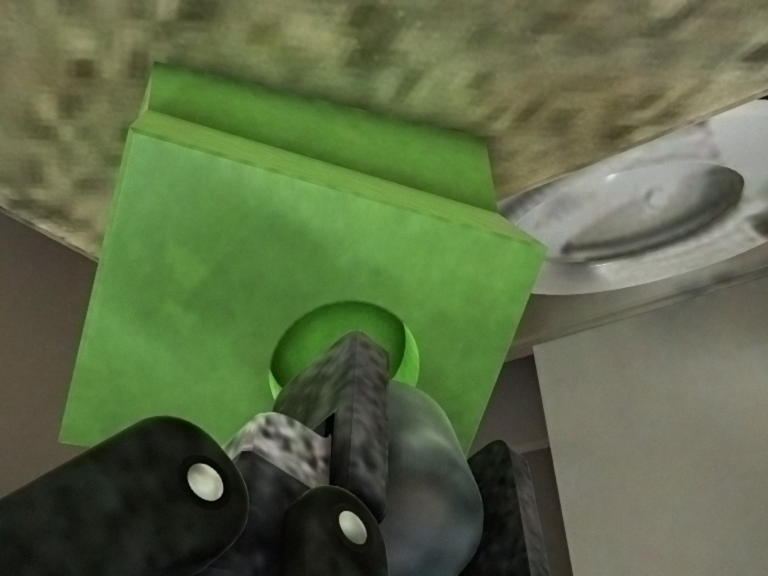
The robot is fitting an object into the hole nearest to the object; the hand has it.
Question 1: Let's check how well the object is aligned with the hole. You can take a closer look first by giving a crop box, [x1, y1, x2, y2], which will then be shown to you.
[150, 160, 540, 550]
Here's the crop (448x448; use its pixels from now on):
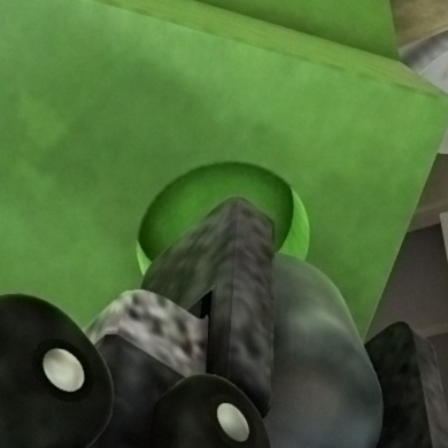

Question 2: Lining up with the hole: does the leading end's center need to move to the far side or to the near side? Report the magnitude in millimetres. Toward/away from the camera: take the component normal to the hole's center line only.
Near side, 2.9 mm

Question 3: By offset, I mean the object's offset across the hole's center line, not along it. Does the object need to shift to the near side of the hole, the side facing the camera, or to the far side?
near

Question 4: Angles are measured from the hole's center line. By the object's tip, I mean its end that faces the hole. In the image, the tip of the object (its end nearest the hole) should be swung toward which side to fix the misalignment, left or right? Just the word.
left
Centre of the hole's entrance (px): (224, 242)
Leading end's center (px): (254, 339)
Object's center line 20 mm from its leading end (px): (271, 421)
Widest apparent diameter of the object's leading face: 197 px
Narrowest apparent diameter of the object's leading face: 167 px
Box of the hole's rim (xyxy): [137, 161, 308, 319]
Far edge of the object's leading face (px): (280, 416)
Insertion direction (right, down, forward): [-0.19, -0.32, 0.93]
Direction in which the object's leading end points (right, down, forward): [-0.13, -0.34, 0.93]
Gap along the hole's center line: 29.3 mm
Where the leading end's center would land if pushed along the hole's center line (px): (226, 256)
